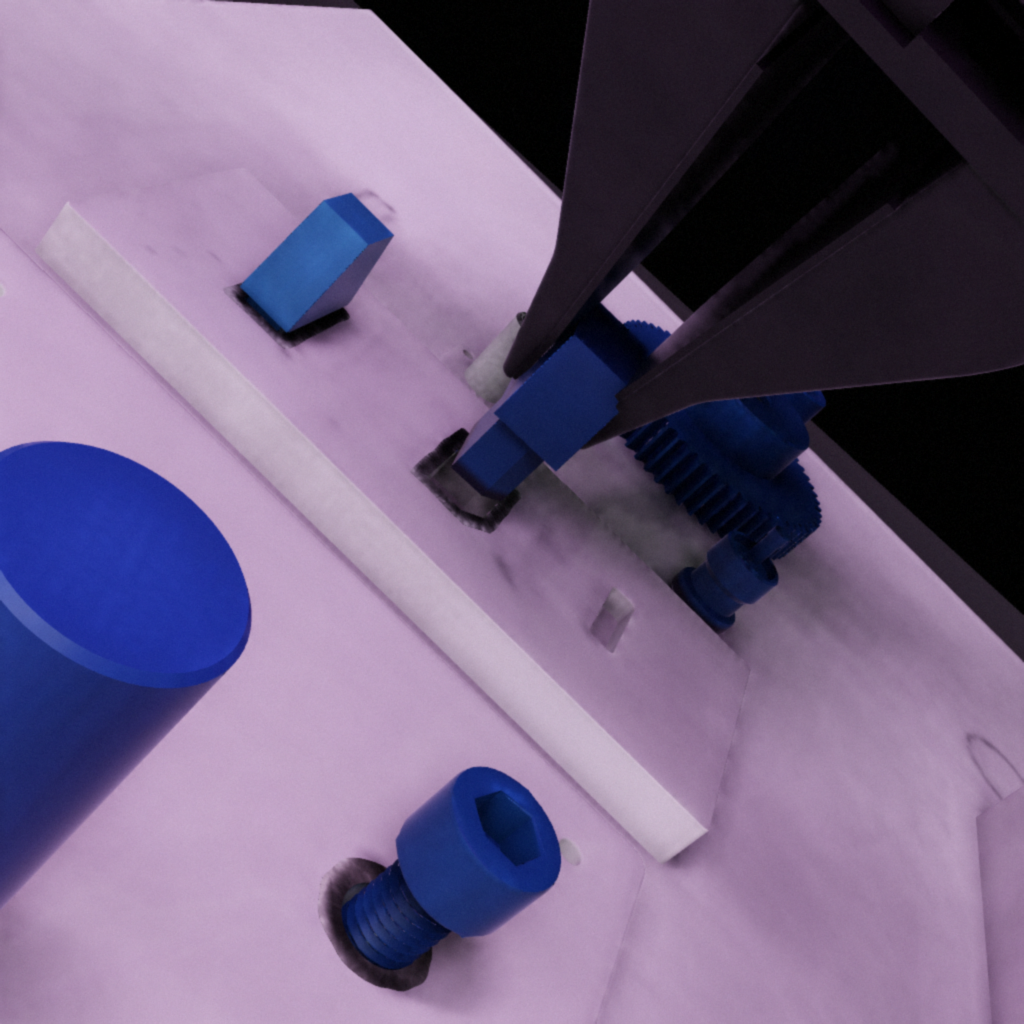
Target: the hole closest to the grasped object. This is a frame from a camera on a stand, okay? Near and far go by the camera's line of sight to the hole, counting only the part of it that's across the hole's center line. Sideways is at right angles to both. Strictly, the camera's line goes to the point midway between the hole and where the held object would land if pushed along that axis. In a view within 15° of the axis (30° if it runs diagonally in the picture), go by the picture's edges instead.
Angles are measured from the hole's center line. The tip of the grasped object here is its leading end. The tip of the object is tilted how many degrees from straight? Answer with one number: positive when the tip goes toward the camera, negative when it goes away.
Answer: +1.9°
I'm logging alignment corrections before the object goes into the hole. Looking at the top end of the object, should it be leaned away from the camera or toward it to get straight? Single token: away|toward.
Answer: toward
